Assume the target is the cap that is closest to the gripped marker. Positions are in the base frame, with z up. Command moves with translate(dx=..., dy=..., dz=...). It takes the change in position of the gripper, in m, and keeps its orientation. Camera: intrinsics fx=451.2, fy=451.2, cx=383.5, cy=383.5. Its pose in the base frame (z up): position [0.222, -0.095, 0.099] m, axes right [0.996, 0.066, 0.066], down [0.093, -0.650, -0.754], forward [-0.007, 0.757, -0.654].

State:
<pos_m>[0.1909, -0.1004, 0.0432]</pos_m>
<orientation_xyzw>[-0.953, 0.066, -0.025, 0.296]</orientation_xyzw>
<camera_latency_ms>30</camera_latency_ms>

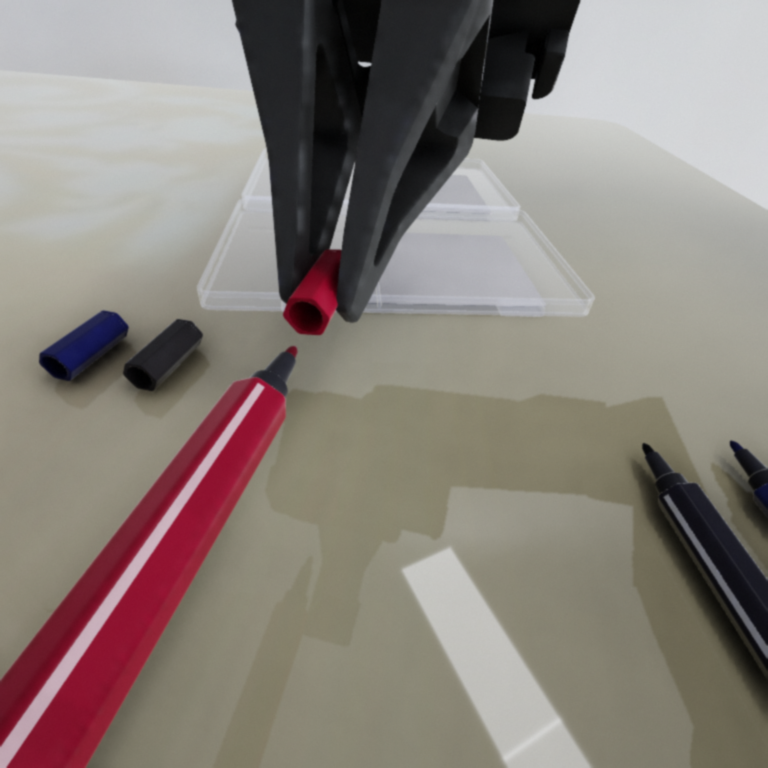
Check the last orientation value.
[-0.953, 0.066, -0.025, 0.296]

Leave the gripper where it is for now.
translate(dx=0.0000, dy=0.0000, dz=0.0000)
